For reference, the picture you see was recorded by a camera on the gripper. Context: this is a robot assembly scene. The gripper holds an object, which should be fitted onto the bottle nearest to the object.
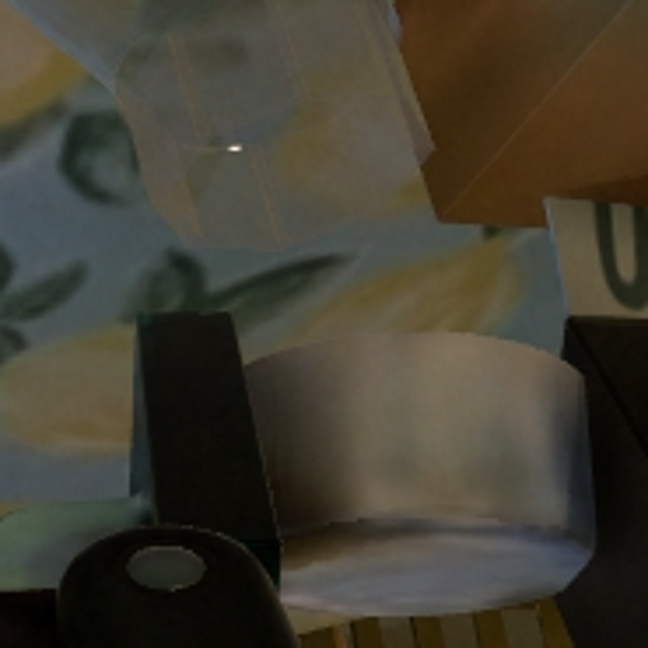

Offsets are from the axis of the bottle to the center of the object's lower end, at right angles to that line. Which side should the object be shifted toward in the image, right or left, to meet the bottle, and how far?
Left, 2 mm

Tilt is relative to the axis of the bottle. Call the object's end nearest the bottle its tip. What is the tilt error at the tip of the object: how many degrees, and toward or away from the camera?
5° toward the camera

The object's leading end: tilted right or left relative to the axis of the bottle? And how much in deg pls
14 deg right

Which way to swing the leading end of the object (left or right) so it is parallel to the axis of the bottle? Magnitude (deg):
14 deg left
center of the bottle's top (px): (292, 175)
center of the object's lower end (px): (396, 392)
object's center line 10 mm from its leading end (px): (403, 521)
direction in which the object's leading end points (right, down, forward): [0.01, -0.93, 0.38]
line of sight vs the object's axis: 71 deg
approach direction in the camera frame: [-0.20, -0.84, 0.50]
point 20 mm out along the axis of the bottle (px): (361, 394)

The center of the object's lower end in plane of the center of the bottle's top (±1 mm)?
no
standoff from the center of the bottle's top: 20 mm
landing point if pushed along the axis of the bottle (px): (323, 168)
